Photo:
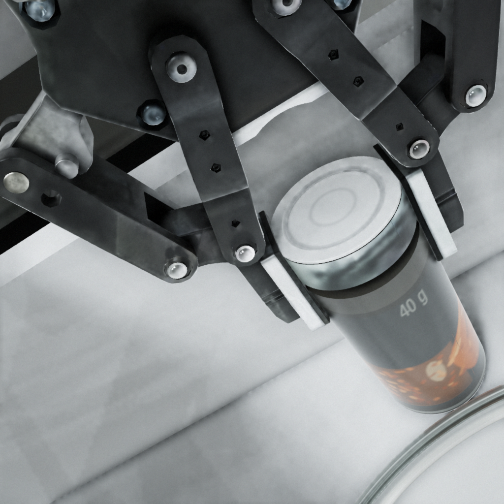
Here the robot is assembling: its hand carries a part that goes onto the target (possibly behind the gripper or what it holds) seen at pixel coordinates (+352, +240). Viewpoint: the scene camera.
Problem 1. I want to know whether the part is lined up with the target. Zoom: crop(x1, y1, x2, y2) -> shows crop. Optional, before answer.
crop(234, 90, 504, 360)
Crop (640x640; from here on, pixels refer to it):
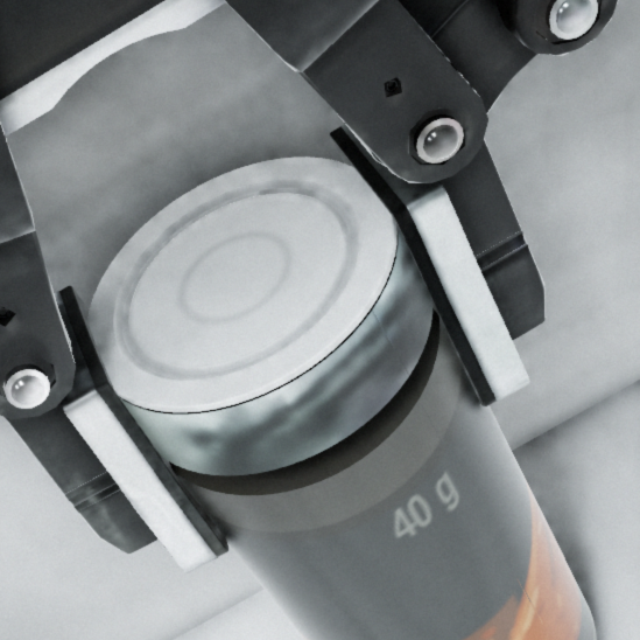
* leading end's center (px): (275, 345)
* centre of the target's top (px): (282, 357)
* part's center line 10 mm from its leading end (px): (243, 292)
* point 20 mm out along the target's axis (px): (221, 261)
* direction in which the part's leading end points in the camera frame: [0.49, 0.63, 0.61]
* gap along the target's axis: 2.9 mm
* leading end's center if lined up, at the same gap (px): (273, 344)
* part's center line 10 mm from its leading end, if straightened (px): (246, 298)
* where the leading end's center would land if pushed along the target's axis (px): (284, 358)

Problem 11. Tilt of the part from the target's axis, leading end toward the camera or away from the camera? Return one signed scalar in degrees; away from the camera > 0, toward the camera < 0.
-7

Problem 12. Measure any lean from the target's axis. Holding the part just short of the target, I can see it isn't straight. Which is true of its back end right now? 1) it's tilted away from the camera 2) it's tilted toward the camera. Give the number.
1

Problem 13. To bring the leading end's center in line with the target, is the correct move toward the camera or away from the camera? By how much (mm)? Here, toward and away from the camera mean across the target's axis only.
0.3 mm away
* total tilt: 7 degrees
